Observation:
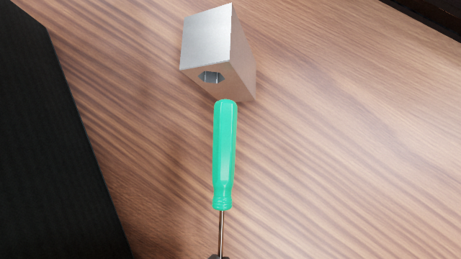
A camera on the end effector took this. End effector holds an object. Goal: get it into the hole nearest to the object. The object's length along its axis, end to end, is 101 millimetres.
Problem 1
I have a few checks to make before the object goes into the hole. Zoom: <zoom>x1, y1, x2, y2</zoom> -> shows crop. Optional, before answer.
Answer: <zoom>150, 30, 310, 190</zoom>
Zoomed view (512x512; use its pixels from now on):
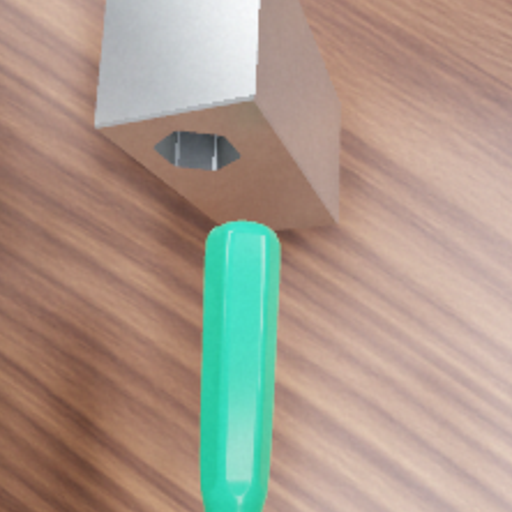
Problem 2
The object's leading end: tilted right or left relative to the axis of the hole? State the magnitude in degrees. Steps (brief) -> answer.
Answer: Leading end at (244, 225)
30 mm back along its center line: (236, 419)
If it were straight, that would be at (235, 419)
The difference has a component of 1.4 px right
At about 6.73 px/mm, that's 1.4 / 6.73 = 0.2 mm
Its back end leans asin(0.2 / 30) = 0° that way
=> 0 degrees
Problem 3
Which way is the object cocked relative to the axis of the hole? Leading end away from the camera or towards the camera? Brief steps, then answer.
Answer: If it were straight, the object would be seen about 71° from end-on
It's seen about 73° from end-on
Its back end leans 73 - 71 = 2° away from the camera, so its leading end points towards the camera
=> towards
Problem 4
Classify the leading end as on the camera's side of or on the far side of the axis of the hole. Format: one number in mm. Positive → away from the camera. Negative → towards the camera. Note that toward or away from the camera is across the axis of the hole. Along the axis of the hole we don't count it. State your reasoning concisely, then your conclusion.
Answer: Leading end at (244, 225), hole at (197, 152)
Gap along the axis ≈ 13.0 mm
Pushed straight in, it lands at (247, 148)
Its miss has a component of 7.8 px towards the camera
Scale that way ≈ 2.9 px/mm
Offset = 7.8 / 2.9 = 2.7 mm
=> -2.7
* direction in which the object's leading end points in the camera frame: [0.03, -0.99, 0.13]
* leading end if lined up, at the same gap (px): (192, 227)
